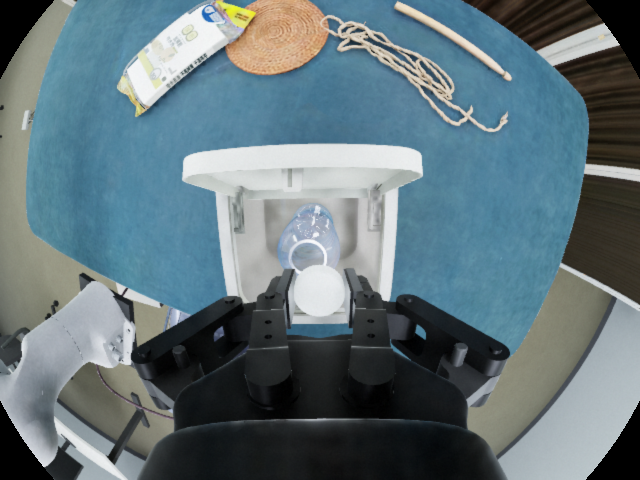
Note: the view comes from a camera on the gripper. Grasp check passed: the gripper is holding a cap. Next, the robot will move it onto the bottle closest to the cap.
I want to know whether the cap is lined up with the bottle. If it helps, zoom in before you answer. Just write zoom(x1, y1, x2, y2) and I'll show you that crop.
zoom(270, 230, 370, 330)
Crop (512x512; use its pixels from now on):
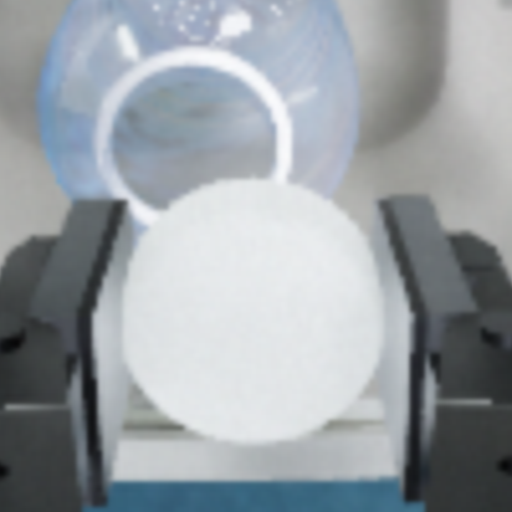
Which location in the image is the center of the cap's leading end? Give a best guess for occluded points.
(252, 295)
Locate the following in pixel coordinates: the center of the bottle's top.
(193, 145)
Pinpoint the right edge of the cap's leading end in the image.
(379, 300)
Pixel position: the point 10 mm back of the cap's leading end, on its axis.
(253, 333)
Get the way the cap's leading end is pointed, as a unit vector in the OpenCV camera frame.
[-0.01, -0.26, 0.96]
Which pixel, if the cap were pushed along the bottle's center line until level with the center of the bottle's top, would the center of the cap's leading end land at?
(251, 183)
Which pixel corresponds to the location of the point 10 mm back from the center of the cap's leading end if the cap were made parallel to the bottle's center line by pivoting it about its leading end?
(253, 332)
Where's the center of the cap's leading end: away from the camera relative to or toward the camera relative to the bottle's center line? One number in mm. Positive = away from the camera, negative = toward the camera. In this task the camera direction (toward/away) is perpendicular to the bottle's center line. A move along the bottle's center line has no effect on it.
+6
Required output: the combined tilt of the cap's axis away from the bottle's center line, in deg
0.4°
